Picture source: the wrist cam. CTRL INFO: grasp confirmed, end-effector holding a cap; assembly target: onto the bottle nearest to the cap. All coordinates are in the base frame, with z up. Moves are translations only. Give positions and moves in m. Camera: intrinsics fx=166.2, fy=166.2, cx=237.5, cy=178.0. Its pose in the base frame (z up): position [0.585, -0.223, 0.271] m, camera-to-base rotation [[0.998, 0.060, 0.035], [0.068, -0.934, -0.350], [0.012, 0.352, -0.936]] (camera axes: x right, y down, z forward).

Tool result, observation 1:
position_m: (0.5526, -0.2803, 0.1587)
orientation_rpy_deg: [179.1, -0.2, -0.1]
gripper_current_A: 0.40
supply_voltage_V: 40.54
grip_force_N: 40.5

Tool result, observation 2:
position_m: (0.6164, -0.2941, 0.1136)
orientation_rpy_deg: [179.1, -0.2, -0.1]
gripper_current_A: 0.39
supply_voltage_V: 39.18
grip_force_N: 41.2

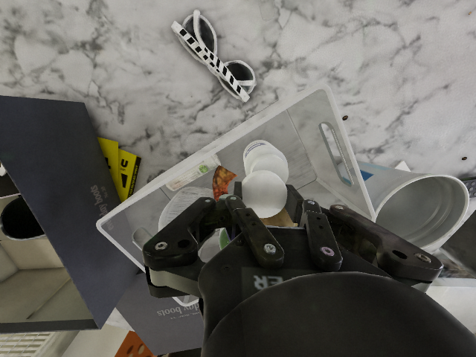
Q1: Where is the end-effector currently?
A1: (0.6164, -0.2941, 0.1136)
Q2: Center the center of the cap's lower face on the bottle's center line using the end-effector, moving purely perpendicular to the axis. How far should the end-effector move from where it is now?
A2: (0.0097, 0.0141, 0.0000)
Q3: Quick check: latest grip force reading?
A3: 41.2 N
